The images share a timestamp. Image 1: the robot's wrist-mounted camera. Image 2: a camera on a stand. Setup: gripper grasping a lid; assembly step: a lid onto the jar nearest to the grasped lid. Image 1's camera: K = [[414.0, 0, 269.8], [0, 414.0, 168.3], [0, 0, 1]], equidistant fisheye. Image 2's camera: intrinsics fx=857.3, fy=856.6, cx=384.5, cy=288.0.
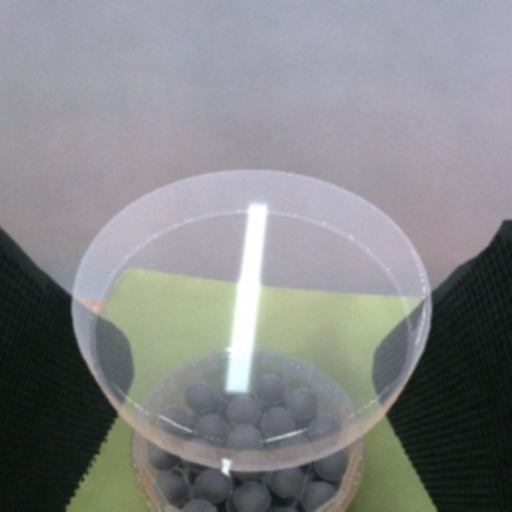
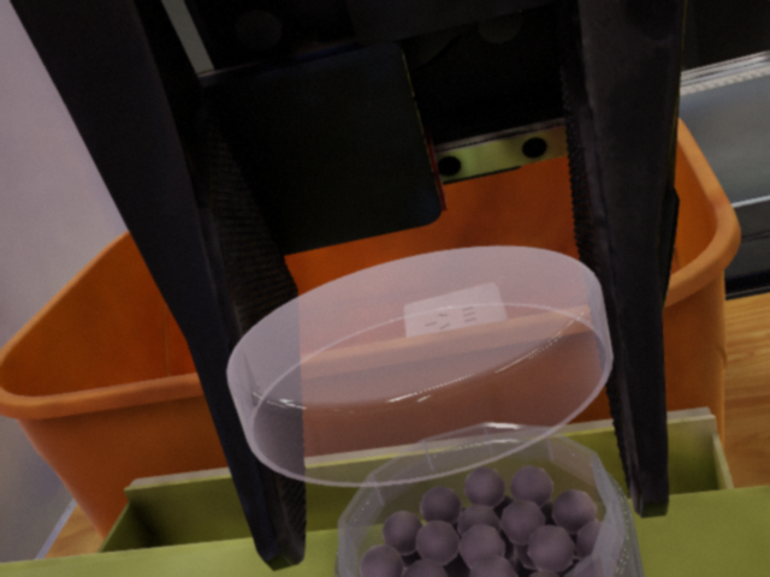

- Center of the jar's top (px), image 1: (248, 430)
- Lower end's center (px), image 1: (251, 311)
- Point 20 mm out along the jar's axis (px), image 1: (249, 385)
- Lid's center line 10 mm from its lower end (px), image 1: (251, 275)
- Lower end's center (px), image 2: (424, 379)
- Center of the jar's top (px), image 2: (471, 510)
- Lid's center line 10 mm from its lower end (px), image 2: (410, 323)
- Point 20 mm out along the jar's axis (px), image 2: (445, 423)
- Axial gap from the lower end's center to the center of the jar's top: 34.2 mm
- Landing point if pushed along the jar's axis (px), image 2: (472, 536)
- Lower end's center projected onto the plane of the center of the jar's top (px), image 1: (248, 406)

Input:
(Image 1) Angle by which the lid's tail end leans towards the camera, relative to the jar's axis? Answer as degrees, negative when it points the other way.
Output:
6

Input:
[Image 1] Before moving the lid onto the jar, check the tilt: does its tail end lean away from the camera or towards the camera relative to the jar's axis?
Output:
Towards

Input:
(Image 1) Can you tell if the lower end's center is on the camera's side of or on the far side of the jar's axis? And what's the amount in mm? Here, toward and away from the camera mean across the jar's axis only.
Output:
7.0 mm to the far side

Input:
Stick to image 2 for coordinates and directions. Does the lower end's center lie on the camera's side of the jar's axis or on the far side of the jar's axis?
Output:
Camera's side

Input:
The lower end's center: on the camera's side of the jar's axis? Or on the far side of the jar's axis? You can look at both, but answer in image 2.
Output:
Camera's side
